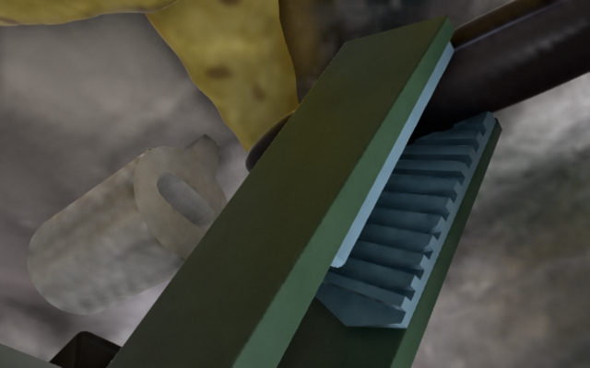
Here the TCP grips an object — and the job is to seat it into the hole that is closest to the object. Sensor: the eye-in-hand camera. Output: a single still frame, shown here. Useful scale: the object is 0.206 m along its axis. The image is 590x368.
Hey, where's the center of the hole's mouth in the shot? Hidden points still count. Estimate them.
[187, 201]

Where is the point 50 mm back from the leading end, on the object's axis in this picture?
[431, 91]

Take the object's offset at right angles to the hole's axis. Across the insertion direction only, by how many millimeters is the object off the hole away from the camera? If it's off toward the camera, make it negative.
+5 mm

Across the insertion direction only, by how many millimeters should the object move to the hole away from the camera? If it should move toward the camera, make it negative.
-5 mm

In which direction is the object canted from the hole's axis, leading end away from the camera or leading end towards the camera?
away

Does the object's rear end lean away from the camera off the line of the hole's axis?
no

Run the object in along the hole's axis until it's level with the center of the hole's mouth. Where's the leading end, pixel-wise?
[199, 201]

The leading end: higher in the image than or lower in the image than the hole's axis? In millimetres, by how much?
lower, 2 mm

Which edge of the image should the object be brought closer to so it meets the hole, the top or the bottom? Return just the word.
top

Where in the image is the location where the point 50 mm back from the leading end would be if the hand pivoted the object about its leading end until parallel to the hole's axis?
[426, 73]

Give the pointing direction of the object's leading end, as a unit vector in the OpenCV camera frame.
[-0.79, 0.32, 0.52]

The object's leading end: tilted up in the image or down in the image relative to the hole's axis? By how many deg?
up, 4.1°

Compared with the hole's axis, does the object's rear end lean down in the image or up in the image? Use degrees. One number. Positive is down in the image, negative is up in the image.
4.1

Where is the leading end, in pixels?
[252, 171]

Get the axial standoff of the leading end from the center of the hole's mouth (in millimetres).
21 mm
